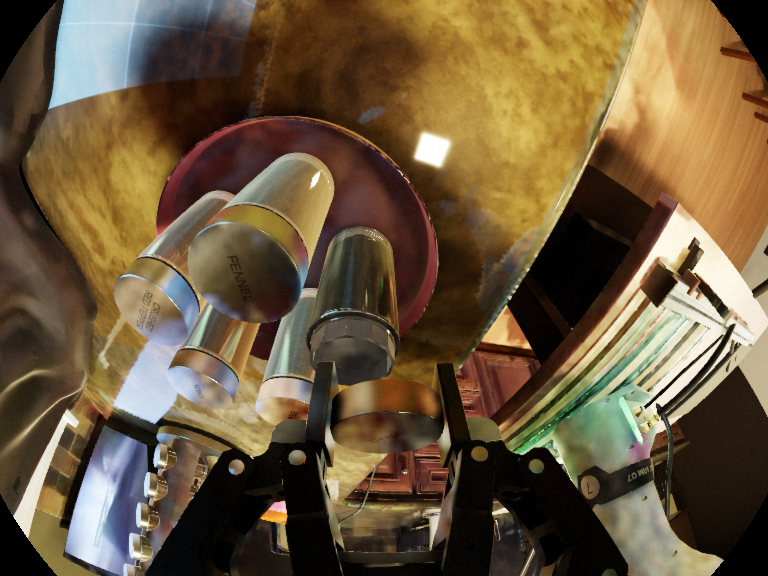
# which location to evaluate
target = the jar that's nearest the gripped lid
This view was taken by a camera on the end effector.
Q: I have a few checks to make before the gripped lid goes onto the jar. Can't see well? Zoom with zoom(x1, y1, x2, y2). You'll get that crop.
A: zoom(250, 290, 480, 520)
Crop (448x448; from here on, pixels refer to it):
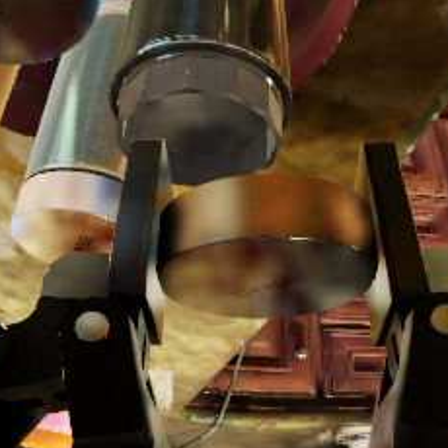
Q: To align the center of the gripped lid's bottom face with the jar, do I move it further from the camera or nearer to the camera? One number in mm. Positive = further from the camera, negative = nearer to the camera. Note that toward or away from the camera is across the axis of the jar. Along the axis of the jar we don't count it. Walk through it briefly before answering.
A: Leading end at (266, 228), jar at (197, 144)
Gap along the axis ≈ 20.7 mm
Pushed straight on, it lands at (263, 148)
Its miss has a component of 2.2 px further from the camera
Scale that way ≈ 2.66 px/mm
Offset = 2.2 / 2.66 = 0.8 mm
Answer: -0.8
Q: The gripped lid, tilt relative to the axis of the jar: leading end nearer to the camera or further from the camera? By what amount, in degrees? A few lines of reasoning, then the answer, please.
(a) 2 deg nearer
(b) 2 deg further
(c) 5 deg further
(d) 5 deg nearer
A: If it were straight, the gripped lid would be seen about 61° from end-on
It's seen about 63° from end-on
Its tail end leans 63 - 61 = 2° further from the camera, so its leading end points nearer to the camera
Answer: a
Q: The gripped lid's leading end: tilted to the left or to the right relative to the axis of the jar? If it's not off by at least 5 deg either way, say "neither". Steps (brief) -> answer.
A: Leading end at (266, 228)
10 mm back along its center line: (268, 273)
If it were straight, that would be at (267, 272)
The difference has a component of 1.0 px to the right
At about 5.18 px/mm, that's 1.0 / 5.18 = 0.2 mm
Its tail end leans asin(0.2 / 10) = 1° that way, so its leading end points to the left
Answer: neither
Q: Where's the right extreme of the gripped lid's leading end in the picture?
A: (370, 225)
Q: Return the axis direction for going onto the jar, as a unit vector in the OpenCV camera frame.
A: [-0.02, -0.62, 0.78]
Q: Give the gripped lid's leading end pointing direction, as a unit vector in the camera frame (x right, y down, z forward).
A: [-0.03, -0.65, 0.76]
